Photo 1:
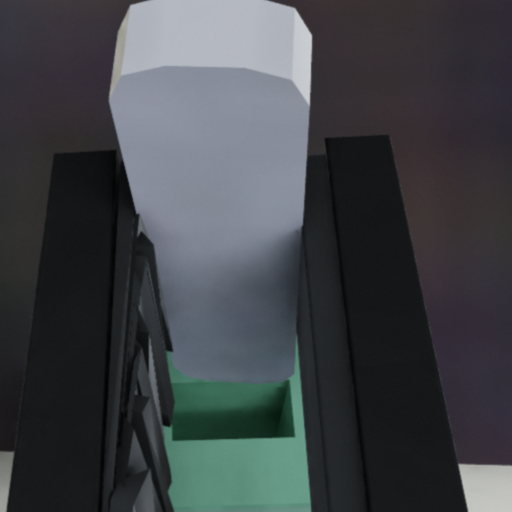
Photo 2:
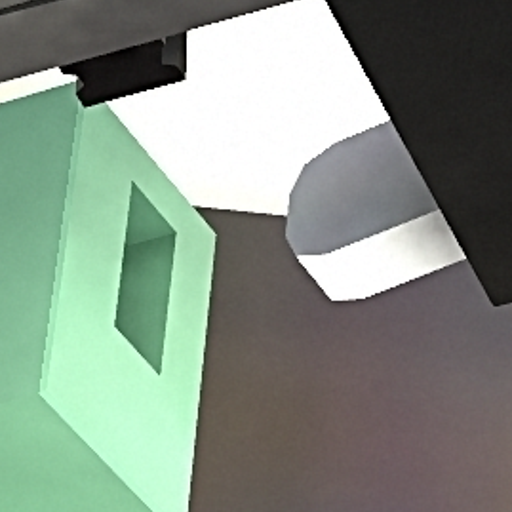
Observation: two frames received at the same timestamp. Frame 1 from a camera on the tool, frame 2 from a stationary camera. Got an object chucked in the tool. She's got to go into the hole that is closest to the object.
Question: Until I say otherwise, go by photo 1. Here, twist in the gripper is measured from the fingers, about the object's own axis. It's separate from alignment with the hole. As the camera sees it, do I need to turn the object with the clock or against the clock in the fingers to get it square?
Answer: against
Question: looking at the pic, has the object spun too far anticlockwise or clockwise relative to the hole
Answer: clockwise
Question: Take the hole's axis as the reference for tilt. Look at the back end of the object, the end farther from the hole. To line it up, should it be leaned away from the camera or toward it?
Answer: Away
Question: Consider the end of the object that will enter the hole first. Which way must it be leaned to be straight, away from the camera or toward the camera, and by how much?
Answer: Toward the camera, 5°
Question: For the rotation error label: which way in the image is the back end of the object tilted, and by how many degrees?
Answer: Left, 4°
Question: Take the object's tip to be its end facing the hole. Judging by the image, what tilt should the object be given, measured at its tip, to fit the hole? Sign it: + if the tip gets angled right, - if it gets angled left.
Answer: -4°
